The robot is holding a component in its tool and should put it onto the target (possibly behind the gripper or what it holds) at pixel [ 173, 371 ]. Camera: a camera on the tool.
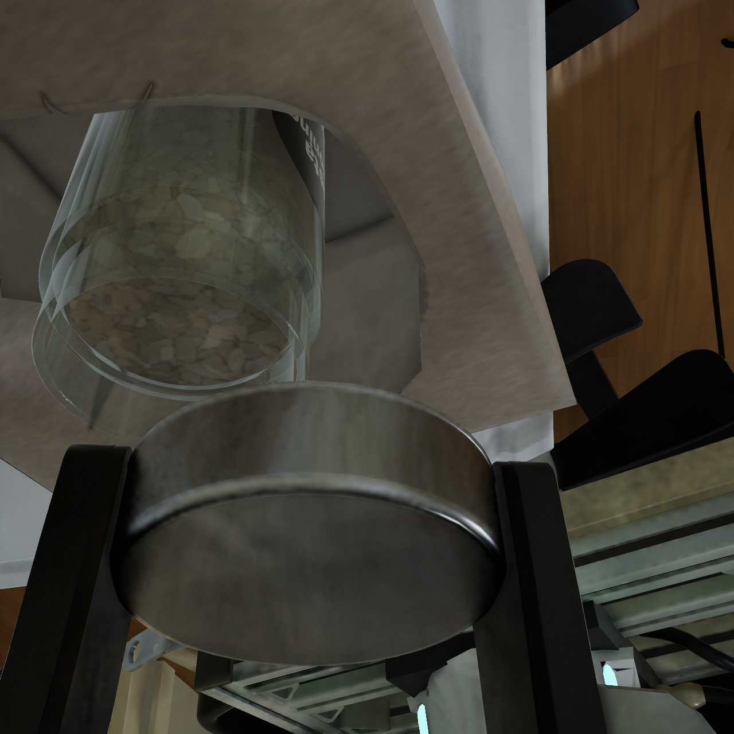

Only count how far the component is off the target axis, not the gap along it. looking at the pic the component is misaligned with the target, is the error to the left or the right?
to the right

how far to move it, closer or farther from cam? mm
farther, 5.3 mm

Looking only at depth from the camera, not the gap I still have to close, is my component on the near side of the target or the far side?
It's on the near side.

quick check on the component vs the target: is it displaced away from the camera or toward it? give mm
toward the camera, 5.3 mm
